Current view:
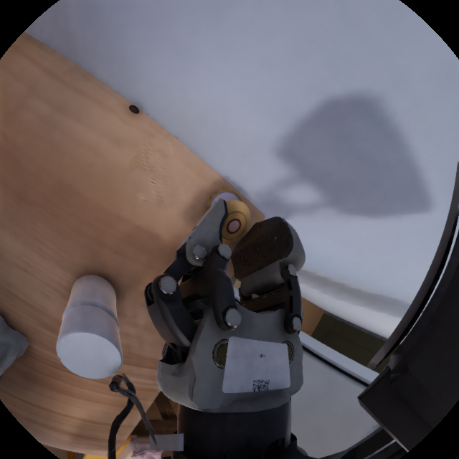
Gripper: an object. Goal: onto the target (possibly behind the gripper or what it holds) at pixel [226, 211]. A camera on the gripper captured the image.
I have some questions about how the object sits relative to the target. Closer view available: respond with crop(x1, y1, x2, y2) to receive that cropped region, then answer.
crop(170, 150, 290, 270)
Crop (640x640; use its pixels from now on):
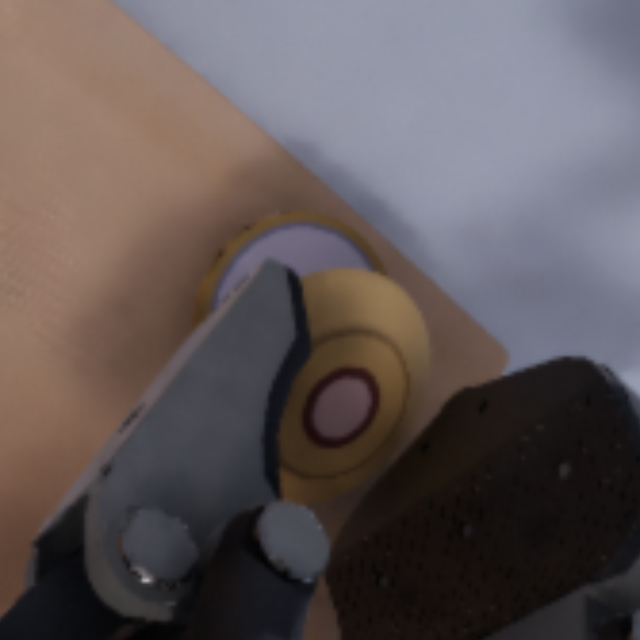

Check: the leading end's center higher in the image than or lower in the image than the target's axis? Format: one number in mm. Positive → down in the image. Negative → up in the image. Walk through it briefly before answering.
Leading end at (322, 392), target at (302, 327)
Gap along the axis ≈ 19.9 mm
Pushed straight on, it lands at (255, 375)
Its miss has a component of 56.7 px down in the image
Scale that way ≈ 6.14 px/mm
Offset = 56.7 / 6.14 = 9.2 mm
Answer: 9.2

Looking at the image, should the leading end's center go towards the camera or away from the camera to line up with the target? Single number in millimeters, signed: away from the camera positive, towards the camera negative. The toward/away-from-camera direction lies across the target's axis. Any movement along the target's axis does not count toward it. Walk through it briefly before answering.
Leading end at (322, 392), target at (302, 327)
Gap along the axis ≈ 19.9 mm
Pushed straight on, it lands at (255, 375)
Its miss has a component of 36.1 px towards the camera
Scale that way ≈ 5.27 px/mm
Offset = 36.1 / 5.27 = 6.9 mm
Answer: 6.9

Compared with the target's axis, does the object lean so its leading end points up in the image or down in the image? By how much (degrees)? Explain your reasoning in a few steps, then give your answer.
Leading end at (322, 392)
10 mm back along its center line: (358, 421)
If it were straight, that would be at (361, 401)
The difference has a component of 20.5 px down in the image
At about 7.25 px/mm, that's 20.5 / 7.25 = 2.8 mm
Its rear end leans asin(2.8 / 10) = 16° that way, so its leading end points up in the image
Answer: 16° up

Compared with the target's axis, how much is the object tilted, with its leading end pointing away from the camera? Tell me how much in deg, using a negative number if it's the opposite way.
-3
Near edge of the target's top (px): (200, 305)
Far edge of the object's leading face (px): (419, 407)
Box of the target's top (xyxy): [198, 212, 394, 441]
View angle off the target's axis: 32°
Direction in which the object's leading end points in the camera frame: [-0.49, -0.44, 0.75]
